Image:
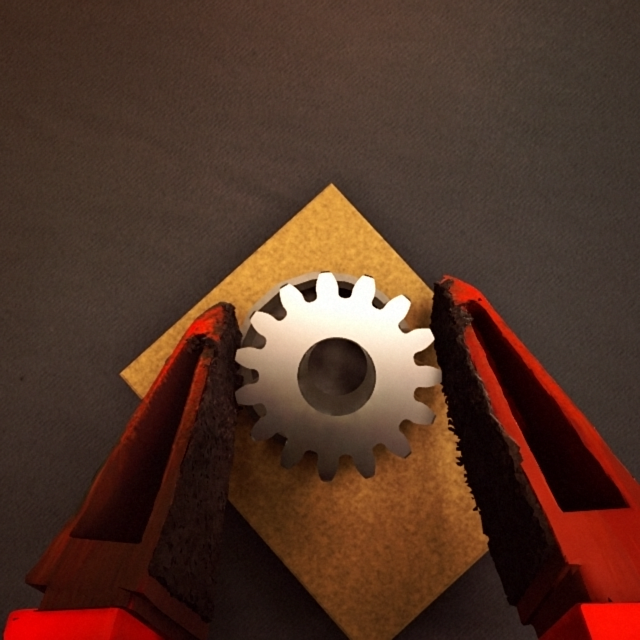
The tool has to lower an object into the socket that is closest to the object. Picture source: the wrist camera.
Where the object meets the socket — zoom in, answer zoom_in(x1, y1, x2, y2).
zoom_in(220, 180, 530, 490)
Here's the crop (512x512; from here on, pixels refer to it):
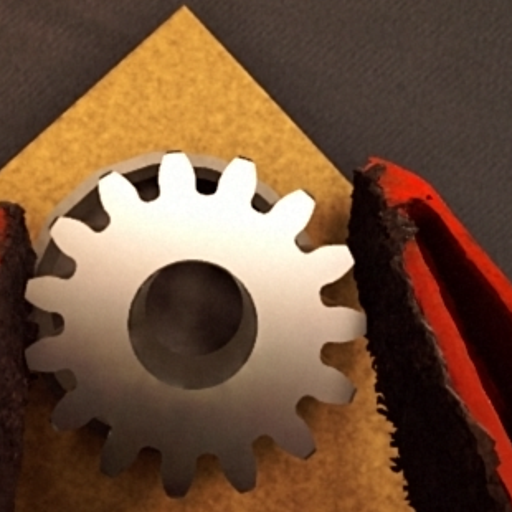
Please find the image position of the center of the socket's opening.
(171, 300)
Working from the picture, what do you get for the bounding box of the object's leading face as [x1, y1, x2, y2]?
[59, 170, 330, 443]
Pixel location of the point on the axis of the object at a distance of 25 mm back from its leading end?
(192, 324)
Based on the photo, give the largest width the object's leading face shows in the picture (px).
274 px
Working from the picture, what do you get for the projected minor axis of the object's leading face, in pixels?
271 px
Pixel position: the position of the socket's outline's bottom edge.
(171, 441)
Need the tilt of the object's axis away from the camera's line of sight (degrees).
5 degrees
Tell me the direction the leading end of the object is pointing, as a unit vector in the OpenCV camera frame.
[0.05, 0.01, 1.00]
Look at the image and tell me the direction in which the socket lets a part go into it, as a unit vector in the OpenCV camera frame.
[0.02, 0.05, 1.00]
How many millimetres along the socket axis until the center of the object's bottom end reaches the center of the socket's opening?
Unclear when looking along the axis: probably 0 to 10 mm. A look from the side would help.
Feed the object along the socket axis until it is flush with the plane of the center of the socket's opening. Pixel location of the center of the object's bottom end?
(193, 305)
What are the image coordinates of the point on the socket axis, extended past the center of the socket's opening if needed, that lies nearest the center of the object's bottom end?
(171, 301)
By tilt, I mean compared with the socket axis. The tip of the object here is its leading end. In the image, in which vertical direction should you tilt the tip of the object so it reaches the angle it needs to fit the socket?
Down
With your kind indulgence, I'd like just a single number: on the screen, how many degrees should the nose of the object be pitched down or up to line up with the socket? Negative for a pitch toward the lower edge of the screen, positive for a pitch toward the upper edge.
-2°
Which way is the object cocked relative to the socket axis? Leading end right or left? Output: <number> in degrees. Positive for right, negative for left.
1
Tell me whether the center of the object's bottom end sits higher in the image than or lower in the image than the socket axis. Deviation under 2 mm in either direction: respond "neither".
neither
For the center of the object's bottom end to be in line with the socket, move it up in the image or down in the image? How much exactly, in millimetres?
Up, 0.8 mm
